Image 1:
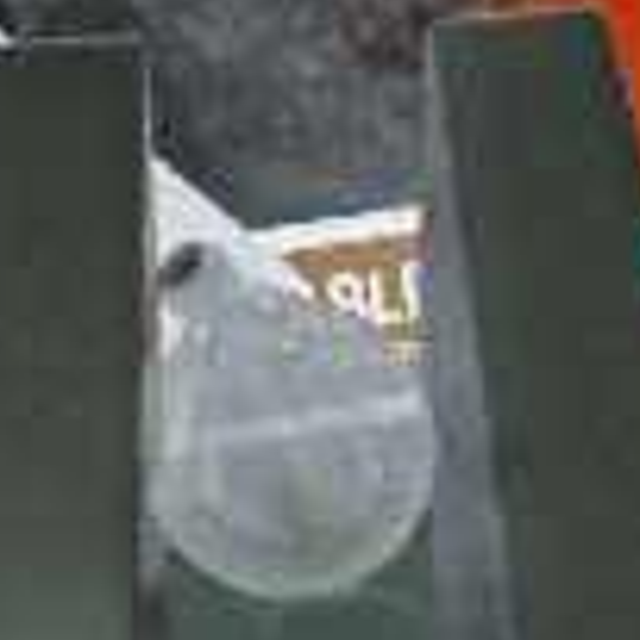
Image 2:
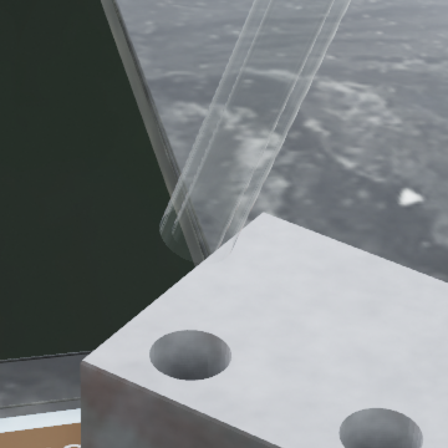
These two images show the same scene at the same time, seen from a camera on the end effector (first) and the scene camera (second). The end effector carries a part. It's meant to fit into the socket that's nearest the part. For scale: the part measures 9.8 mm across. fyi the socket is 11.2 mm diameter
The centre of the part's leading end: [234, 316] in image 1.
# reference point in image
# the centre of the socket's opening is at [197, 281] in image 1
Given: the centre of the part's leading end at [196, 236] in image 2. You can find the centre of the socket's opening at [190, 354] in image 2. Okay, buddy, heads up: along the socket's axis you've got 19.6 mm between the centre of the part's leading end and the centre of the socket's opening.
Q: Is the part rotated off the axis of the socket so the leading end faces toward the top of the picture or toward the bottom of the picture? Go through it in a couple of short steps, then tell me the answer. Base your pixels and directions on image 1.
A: Leading end at [234, 316]
50 mm back along its center line: [238, 326]
If it were straight, that would be at [359, 425]
The difference has a component of 99.0 px toward the top of the picture
At about 9.54 px/mm, that's 99.0 / 9.54 = 10.4 mm
Its tail end leans asin(10.4 / 50) = 12° that way, so its leading end points toward the bottom of the picture
Answer: down
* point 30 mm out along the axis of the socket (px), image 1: [257, 333]
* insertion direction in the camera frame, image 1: [-0.21, -0.03, 0.98]
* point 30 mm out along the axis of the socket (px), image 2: [199, 168]
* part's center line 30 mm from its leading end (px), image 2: [274, 63]
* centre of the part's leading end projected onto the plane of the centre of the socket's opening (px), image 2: [191, 353]
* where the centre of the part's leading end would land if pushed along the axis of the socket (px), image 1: [196, 283]
